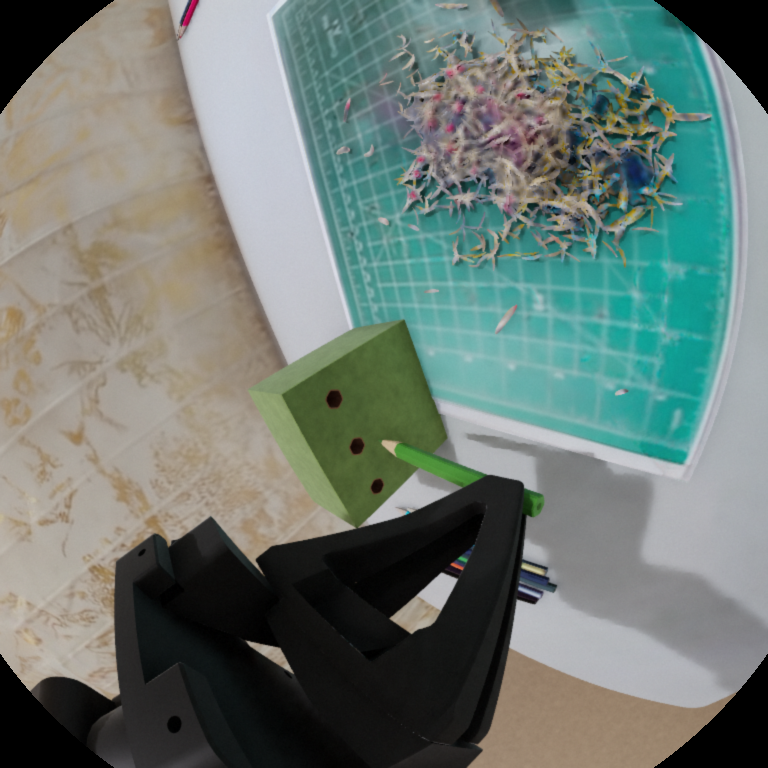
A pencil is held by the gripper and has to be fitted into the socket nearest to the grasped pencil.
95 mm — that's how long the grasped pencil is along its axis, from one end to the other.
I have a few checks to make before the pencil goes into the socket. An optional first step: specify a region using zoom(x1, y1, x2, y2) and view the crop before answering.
zoom(340, 390, 440, 490)
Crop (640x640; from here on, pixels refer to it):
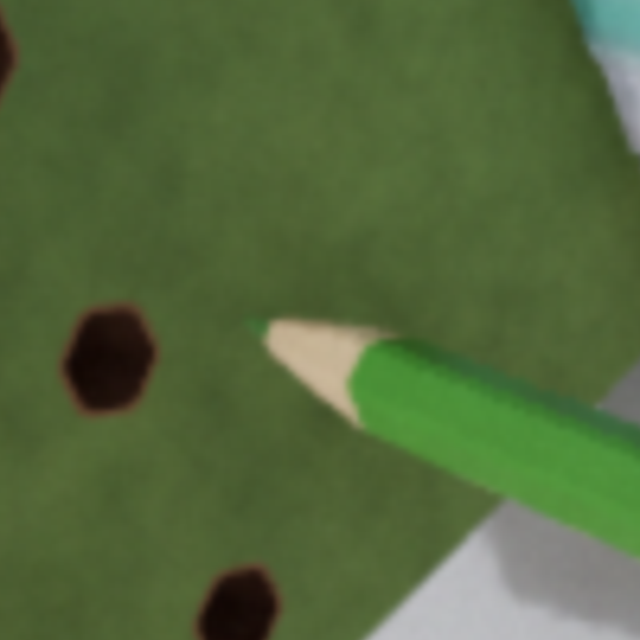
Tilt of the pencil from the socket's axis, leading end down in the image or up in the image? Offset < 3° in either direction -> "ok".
Up
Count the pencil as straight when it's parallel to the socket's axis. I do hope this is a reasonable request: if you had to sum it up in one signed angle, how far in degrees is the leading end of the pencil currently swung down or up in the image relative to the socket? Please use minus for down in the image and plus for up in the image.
+6°
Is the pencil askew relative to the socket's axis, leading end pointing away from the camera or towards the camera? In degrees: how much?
Away, 7°
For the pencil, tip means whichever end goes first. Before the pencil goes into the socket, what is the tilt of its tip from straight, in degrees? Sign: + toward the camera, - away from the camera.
-7°
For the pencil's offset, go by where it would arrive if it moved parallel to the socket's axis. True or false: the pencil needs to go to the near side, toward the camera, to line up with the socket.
True
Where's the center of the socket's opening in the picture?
(110, 360)
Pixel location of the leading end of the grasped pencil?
(247, 320)
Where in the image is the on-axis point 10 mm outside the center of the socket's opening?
(185, 382)
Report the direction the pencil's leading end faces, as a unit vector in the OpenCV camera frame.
[-0.54, -0.09, 0.84]
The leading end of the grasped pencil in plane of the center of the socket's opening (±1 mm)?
No
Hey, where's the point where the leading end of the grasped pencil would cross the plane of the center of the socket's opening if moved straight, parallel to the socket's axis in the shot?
(185, 305)
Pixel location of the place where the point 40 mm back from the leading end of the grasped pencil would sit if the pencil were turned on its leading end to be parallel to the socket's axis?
(624, 408)
